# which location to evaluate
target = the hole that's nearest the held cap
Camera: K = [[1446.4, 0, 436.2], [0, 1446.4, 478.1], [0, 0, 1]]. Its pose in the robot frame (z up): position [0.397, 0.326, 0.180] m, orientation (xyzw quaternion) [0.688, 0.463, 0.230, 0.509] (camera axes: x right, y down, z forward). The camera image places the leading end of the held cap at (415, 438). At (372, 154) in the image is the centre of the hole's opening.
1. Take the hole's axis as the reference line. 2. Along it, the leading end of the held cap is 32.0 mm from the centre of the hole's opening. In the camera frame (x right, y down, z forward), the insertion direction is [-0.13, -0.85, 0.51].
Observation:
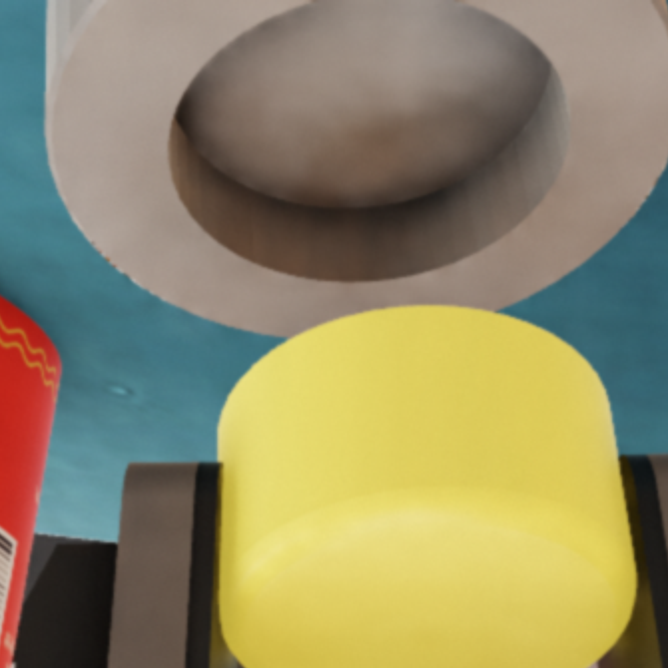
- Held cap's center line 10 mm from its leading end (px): (423, 543)
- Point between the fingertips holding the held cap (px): (424, 587)
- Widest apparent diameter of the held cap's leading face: 392 px
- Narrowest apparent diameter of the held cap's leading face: 241 px
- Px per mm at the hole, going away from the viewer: 7.7
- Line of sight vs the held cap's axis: 52°
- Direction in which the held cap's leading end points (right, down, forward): [-0.07, -0.81, 0.59]
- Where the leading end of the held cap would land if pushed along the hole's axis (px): (373, 142)
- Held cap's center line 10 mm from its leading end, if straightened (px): (430, 548)
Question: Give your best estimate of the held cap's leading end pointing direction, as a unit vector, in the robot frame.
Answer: [0.10, -0.31, -0.95]
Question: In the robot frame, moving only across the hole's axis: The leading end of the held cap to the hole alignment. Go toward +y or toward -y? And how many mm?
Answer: -y, 0.8 mm
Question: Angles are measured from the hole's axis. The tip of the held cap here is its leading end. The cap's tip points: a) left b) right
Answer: b
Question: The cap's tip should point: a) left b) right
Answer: a
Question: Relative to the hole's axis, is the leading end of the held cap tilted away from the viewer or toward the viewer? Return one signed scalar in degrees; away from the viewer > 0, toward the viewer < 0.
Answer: 5
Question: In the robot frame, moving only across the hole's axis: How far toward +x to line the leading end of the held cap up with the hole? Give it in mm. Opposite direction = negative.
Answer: 1.3
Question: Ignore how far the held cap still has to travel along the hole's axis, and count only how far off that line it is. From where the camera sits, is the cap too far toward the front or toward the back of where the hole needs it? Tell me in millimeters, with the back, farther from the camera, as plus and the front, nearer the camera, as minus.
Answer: -1.5 mm
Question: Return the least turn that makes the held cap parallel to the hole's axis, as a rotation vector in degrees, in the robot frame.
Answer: [0, 6, -2]
